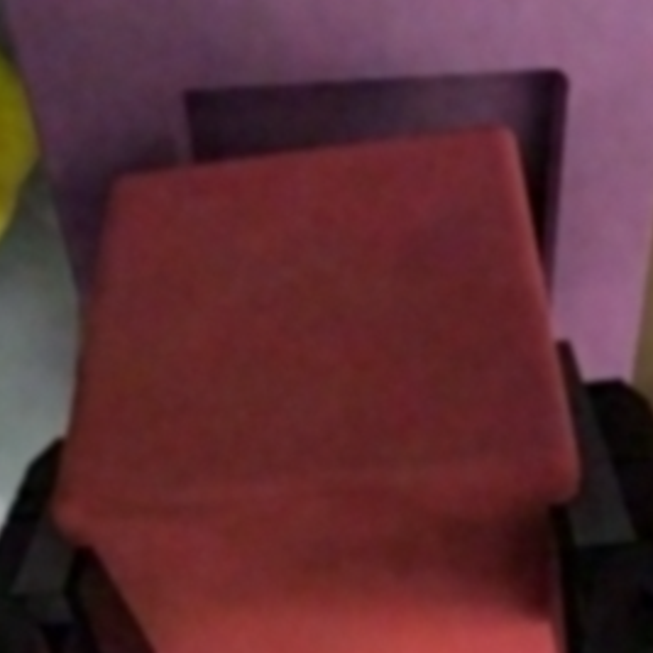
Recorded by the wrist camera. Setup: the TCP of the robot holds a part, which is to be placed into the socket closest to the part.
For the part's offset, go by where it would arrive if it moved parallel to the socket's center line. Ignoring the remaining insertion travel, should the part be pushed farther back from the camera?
No.

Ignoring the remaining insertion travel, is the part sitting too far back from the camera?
Yes.

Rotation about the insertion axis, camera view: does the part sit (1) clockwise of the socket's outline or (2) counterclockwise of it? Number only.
2

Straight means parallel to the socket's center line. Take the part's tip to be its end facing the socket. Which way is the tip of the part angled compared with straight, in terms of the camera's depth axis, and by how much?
Toward the camera, 8°

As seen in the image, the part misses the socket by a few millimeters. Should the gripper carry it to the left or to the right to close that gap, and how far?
To the right, 5 mm

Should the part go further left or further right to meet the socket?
right

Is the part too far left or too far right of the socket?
left

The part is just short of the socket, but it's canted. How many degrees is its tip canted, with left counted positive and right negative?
+2°

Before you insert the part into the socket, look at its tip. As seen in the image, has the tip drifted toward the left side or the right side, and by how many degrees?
The left side, 2 degrees
